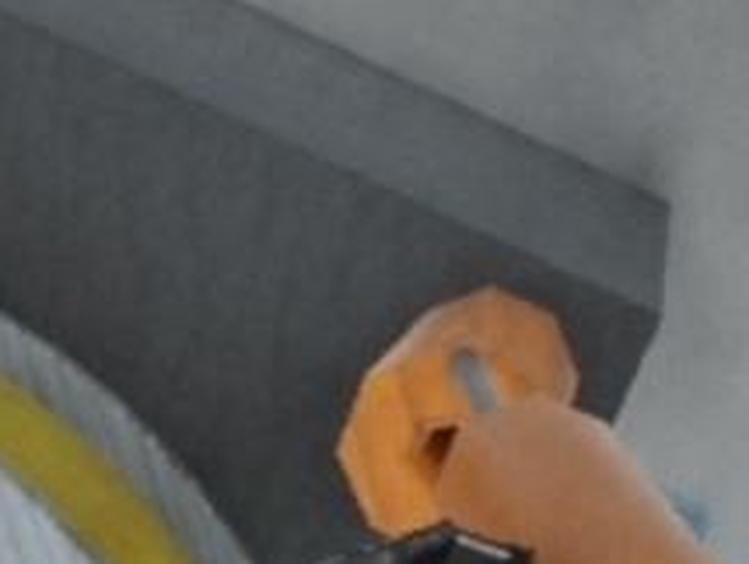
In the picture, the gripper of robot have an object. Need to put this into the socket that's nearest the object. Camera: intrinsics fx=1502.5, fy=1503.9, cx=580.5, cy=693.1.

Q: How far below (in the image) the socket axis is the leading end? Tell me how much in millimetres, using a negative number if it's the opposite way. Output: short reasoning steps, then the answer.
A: Leading end at (462, 360), socket at (444, 455)
Gap along the axis ≈ 2.8 mm
Pushed straight in, it lands at (466, 355)
Its miss has a component of 100.3 px up in the image
Scale that way ≈ 9.21 px/mm
Offset = 100.3 / 9.21 = 10.9 mm
Answer: -10.9

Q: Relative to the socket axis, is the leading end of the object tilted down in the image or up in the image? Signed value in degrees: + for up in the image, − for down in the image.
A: 1
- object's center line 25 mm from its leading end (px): (492, 417)
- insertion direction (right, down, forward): [0.06, -0.39, 0.92]
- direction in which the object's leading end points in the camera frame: [-0.18, -0.40, 0.90]
